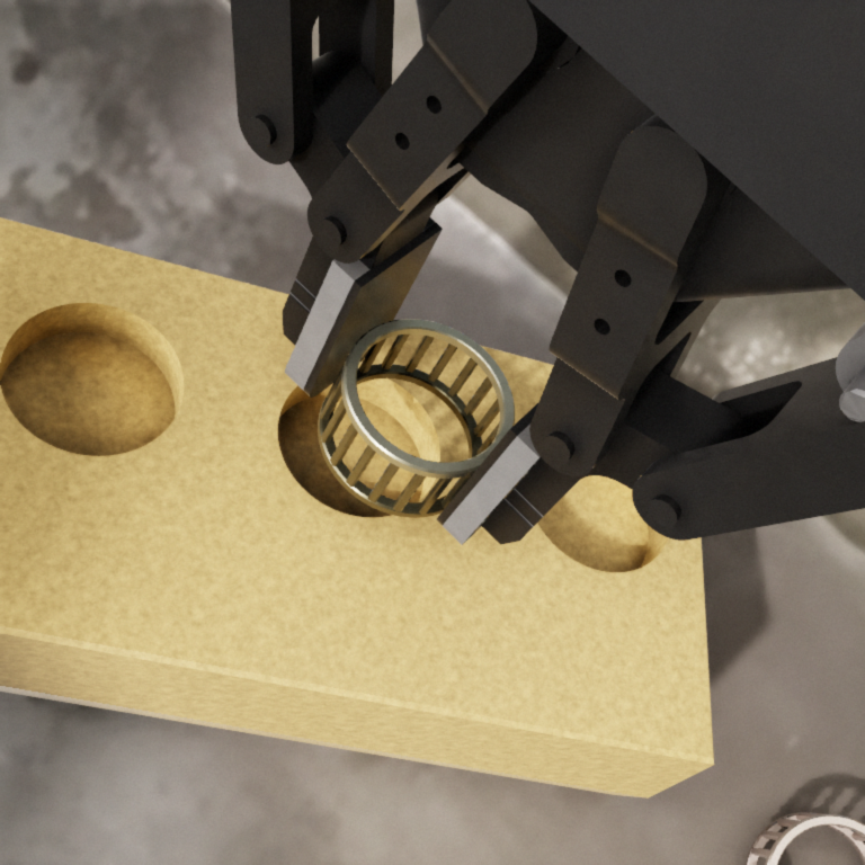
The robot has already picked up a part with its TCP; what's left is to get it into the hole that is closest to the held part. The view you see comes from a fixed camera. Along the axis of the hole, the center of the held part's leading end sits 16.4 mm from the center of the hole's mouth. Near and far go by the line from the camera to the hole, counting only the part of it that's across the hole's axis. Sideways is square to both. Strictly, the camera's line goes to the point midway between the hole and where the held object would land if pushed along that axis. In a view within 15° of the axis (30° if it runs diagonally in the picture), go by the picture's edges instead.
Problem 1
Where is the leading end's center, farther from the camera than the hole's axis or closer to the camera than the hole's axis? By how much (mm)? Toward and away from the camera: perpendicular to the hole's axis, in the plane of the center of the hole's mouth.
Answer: 6.2 mm closer
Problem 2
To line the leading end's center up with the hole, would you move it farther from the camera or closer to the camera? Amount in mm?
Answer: 6.2 mm farther
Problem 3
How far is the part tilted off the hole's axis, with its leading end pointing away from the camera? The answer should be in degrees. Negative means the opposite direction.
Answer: -1
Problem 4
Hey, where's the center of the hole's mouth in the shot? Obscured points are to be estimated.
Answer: (360, 440)
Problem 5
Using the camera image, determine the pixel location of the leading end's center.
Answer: (400, 441)
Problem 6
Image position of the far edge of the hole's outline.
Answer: (397, 383)
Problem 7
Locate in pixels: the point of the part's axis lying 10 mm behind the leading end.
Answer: (417, 415)
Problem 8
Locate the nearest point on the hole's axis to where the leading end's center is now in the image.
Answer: (384, 401)
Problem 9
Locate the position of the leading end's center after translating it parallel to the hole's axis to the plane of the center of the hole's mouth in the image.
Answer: (375, 479)
